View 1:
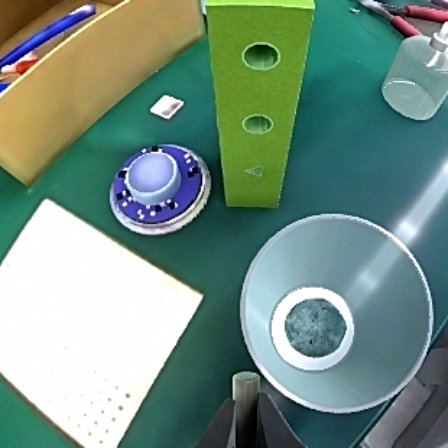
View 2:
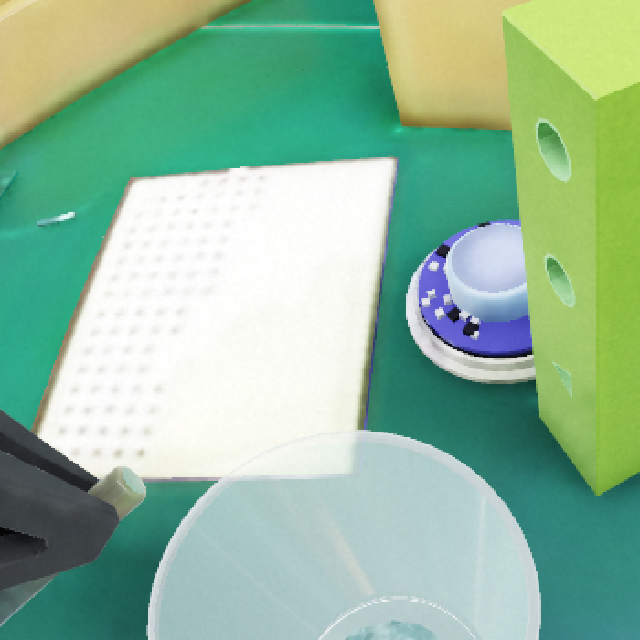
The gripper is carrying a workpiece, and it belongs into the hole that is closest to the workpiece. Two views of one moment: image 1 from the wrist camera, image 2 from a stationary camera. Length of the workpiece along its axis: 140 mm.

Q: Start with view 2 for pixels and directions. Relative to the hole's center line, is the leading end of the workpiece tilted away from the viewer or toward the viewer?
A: Toward
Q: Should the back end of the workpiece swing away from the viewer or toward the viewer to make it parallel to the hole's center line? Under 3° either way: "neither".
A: Toward
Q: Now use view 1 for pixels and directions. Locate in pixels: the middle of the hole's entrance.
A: (257, 124)
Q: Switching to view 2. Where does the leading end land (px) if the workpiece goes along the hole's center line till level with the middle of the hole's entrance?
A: (553, 273)
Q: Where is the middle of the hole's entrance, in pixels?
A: (559, 280)
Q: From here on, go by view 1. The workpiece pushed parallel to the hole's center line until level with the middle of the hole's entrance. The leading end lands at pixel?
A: (252, 124)
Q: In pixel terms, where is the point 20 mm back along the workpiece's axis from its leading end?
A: (246, 431)
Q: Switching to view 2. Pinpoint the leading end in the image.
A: (133, 480)
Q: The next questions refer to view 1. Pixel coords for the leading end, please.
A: (246, 375)
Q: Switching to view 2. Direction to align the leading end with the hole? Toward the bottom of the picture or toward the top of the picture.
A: Down
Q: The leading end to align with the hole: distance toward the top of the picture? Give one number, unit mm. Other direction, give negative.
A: -1.9
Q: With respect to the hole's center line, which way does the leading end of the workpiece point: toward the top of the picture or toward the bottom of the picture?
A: Up
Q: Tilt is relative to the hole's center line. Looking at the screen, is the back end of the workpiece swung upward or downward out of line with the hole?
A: downward
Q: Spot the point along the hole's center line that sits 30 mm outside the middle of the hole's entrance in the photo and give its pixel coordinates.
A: (429, 344)
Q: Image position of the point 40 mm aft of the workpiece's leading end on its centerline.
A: (13, 587)
